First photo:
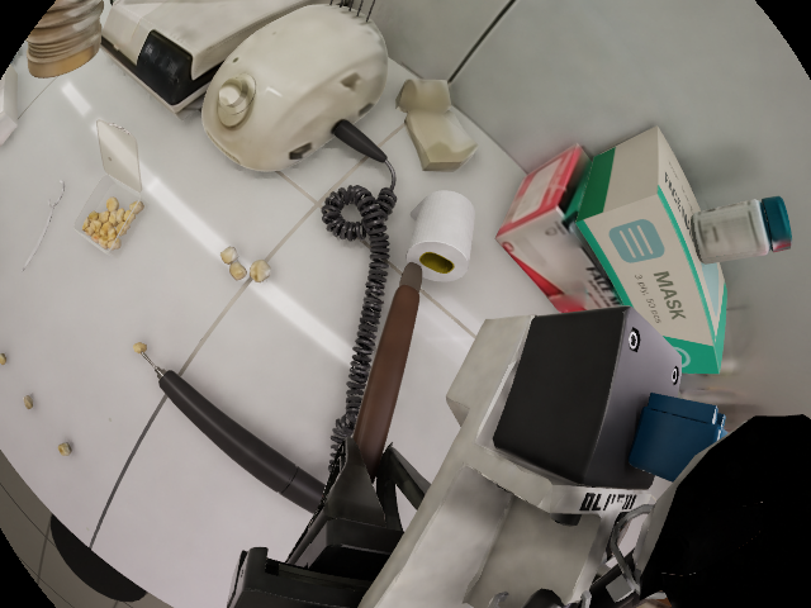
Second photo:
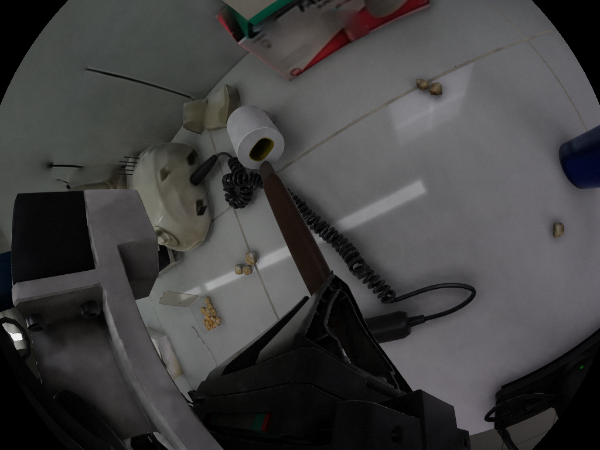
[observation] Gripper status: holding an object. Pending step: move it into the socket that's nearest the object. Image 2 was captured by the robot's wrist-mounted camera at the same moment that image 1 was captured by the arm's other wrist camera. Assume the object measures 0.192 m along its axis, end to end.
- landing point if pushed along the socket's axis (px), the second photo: (262, 163)
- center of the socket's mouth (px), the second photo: (261, 149)

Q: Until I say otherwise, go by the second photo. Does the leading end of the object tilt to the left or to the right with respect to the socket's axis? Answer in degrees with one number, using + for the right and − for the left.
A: 1
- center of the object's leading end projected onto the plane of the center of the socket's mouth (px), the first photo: (416, 262)
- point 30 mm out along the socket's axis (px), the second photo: (272, 169)
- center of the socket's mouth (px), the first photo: (436, 263)
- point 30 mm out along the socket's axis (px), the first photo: (429, 299)
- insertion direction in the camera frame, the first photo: [0.22, -0.84, 0.50]

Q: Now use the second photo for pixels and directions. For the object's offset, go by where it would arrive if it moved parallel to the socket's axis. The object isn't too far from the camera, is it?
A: Yes, it is.

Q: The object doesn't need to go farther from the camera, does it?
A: No, it doesn't.
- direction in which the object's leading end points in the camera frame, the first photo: [0.22, -0.82, 0.52]
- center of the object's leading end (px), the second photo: (262, 163)
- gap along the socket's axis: 1 mm
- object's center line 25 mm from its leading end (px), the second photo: (270, 180)

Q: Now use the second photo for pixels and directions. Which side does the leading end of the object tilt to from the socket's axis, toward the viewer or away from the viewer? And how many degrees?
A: 1 deg away
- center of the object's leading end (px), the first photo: (415, 263)
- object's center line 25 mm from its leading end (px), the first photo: (408, 292)
